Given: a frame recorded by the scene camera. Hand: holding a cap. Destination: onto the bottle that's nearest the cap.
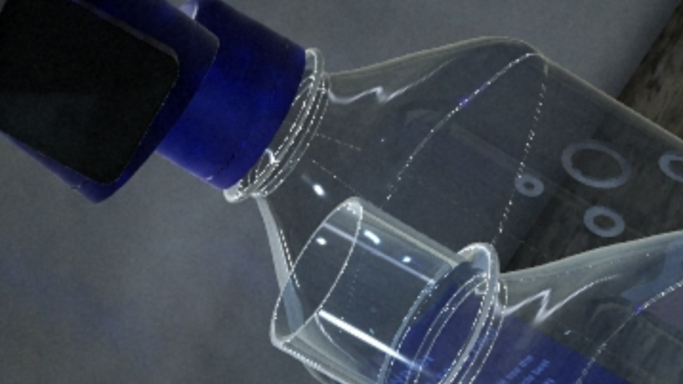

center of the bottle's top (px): (317, 271)
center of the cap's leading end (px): (155, 120)
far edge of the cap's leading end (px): (139, 113)
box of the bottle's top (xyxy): [270, 196, 364, 346]
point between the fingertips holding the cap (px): (142, 99)
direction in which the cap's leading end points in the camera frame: [0.77, 0.59, 0.26]
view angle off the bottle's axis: 74°
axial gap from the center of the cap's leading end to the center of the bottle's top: 30.5 mm
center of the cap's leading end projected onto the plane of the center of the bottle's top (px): (328, 220)

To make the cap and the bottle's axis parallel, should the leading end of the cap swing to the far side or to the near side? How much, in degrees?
far side, 3°

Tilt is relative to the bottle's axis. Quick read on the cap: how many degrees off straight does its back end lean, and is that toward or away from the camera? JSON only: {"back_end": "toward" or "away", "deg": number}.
{"back_end": "away", "deg": 3}

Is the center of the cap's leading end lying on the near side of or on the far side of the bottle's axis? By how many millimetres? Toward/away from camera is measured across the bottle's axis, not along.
far side, 8.0 mm
